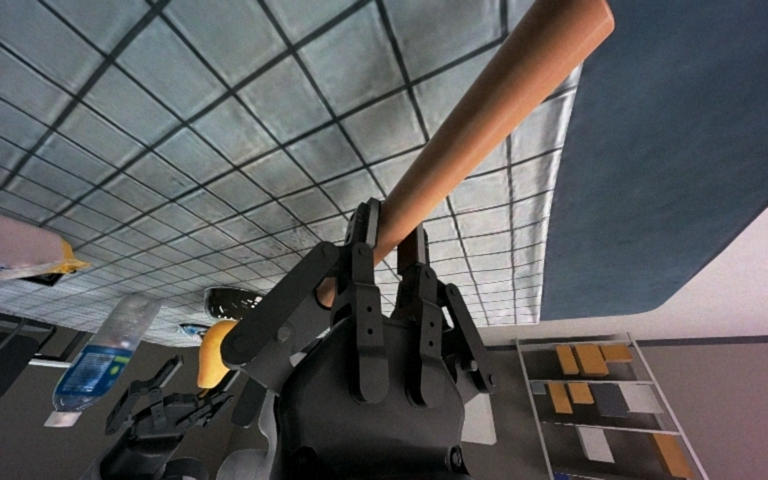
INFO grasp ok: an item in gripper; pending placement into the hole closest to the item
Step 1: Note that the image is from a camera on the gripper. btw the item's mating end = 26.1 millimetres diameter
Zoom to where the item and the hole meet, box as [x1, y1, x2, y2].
[280, 250, 380, 350]
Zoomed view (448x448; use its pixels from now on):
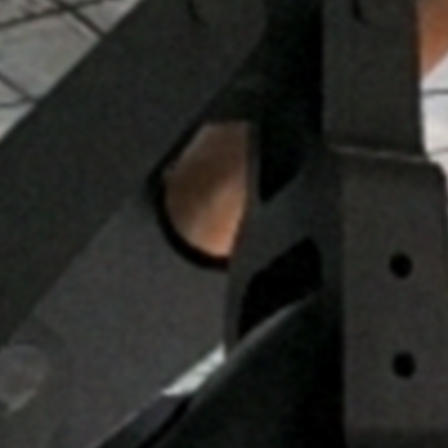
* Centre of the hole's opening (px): [220, 205]
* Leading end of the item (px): [221, 199]
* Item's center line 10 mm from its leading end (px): [237, 182]
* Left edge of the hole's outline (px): [155, 193]
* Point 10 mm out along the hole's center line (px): [235, 191]
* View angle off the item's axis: 30°
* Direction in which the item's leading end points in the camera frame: [-0.50, 0.55, 0.67]
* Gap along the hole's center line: 3.0 mm
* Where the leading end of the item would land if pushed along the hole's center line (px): [217, 203]

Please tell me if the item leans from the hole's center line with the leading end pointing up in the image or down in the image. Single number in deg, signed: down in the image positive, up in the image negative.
5
